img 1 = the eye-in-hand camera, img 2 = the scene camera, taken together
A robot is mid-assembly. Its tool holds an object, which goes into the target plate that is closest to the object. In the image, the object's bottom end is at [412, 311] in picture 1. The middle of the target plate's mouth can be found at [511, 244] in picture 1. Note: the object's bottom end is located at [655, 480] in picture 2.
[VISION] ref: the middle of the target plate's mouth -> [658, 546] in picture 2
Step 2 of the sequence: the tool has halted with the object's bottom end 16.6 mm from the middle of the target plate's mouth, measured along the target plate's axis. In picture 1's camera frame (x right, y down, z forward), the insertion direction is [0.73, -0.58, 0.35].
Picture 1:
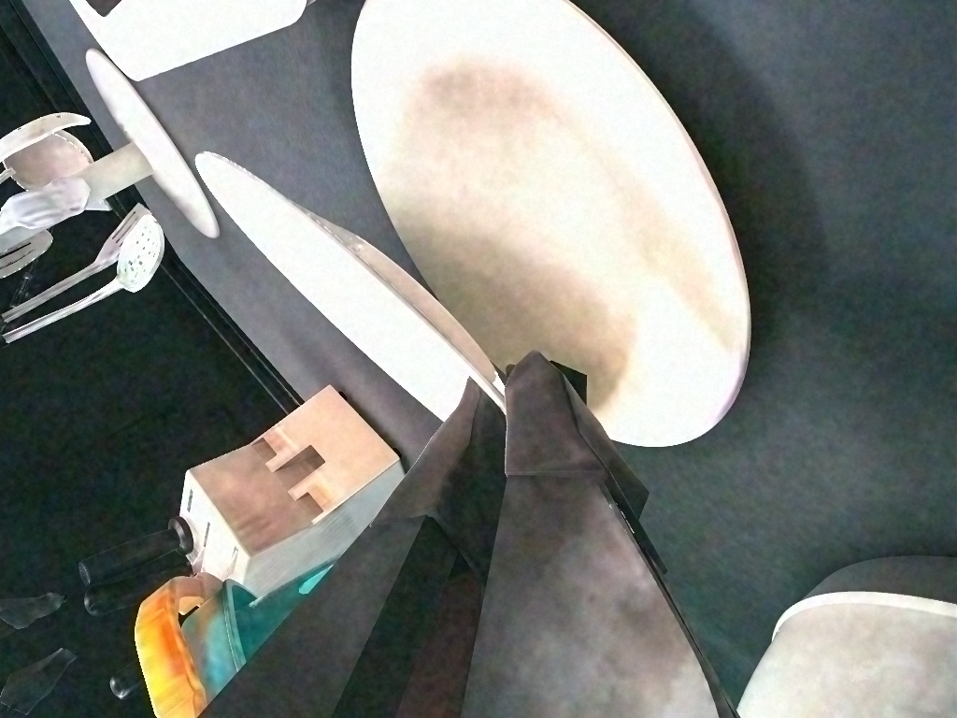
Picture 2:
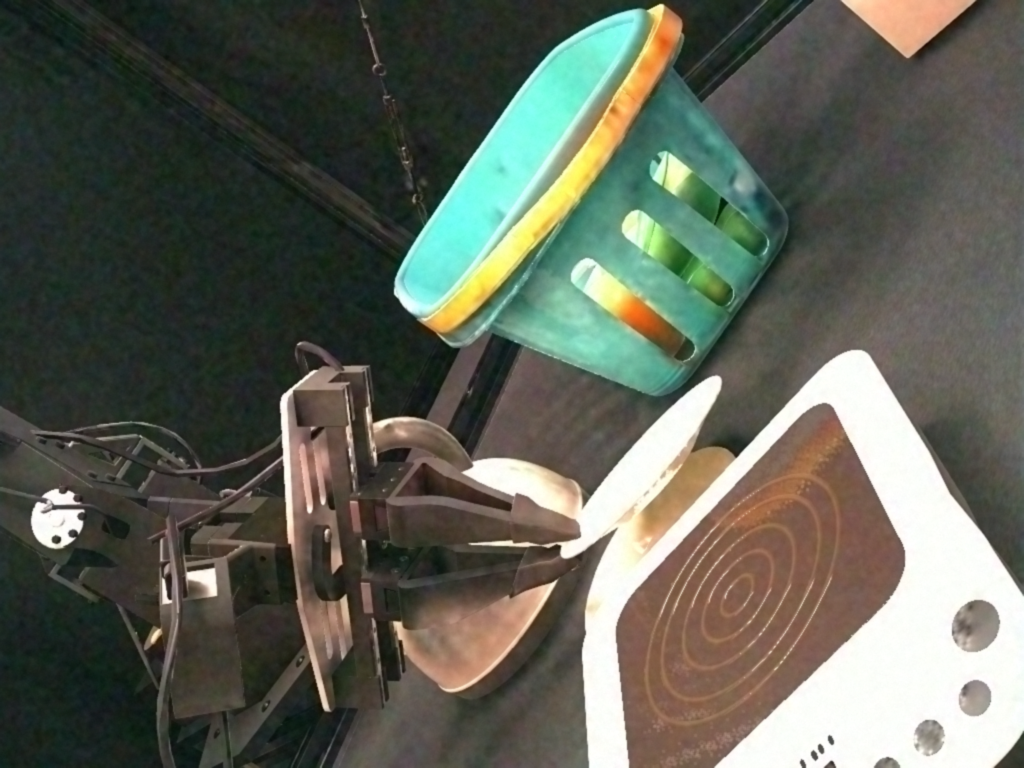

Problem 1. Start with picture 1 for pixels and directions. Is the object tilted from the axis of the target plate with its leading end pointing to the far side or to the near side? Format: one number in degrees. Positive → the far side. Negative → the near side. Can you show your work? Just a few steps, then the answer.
Leading end at [412, 311]
10 mm back along its center line: [380, 345]
If it were straight, that would be at [375, 337]
The difference has a component of 1.6 px to the far side
At about 1.2 px/mm, that's 1.6 / 1.2 = 1.3 mm
Its back end leans asin(1.3 / 10) = 7° that way, so its leading end points to the near side
So: -7
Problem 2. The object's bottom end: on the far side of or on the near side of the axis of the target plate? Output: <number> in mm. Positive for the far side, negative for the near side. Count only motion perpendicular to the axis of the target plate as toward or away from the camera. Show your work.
Picture 1: leading end at [412, 311], target plate at [511, 244]
Picture 2: leading end at [655, 480], target plate at [658, 546]
Let g be the gap along the axis, d the offset away from picture 1's camera, and s the offset downward in picture 1
s ≈ -0.9 mm
In picture 1 it looks 25.2 mm out along the axis: 0.87 g + 0.49 d = 25.2
In picture 2 it looks -22.1 mm across the axis (down is positive): -1.0 d + 0.09 s = -22.1
Solving: g = 16.6 mm, d = 22.0 mm
So: 22.0
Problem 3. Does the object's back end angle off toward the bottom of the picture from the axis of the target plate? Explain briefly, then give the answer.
Leading end at [412, 311]
10 mm back along its center line: [380, 345]
If it were straight, that would be at [375, 337]
The difference has a component of 9.0 px toward the bottom of the picture
At about 4.82 px/mm, that's 9.0 / 4.82 = 1.9 mm
Its back end leans asin(1.9 / 10) = 11° that way, so its leading end points toward the top of the picture
So: yes
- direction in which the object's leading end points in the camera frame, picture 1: [0.65, -0.73, 0.19]
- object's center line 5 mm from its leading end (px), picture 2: [646, 472]
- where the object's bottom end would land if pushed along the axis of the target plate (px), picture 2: [686, 501]
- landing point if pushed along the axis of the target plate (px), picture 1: [469, 269]
